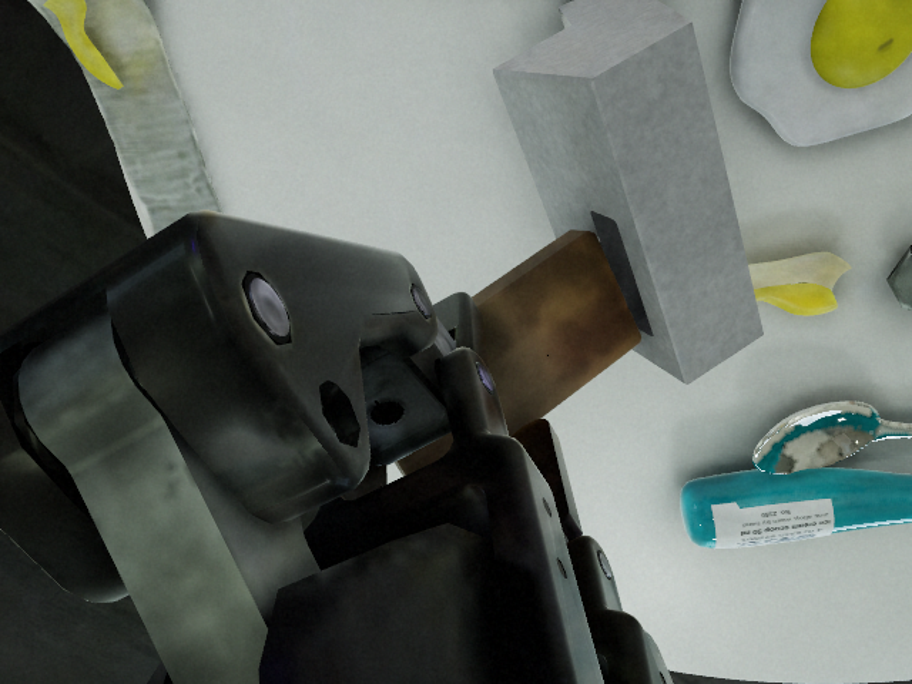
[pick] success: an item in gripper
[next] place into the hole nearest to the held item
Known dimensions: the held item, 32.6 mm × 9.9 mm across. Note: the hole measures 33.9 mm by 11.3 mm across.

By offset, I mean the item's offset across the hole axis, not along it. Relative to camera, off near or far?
Far

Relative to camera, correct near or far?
Near

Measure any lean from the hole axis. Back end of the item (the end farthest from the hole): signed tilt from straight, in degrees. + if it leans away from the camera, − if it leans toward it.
-6°

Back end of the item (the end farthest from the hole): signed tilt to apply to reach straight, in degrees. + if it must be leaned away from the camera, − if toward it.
6°

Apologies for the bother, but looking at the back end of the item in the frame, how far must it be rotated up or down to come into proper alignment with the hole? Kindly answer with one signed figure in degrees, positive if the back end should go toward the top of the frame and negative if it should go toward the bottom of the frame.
+4°

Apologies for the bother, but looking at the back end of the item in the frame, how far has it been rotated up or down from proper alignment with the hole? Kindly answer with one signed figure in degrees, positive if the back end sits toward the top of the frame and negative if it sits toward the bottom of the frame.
-4°

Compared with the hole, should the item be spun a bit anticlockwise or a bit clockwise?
clockwise
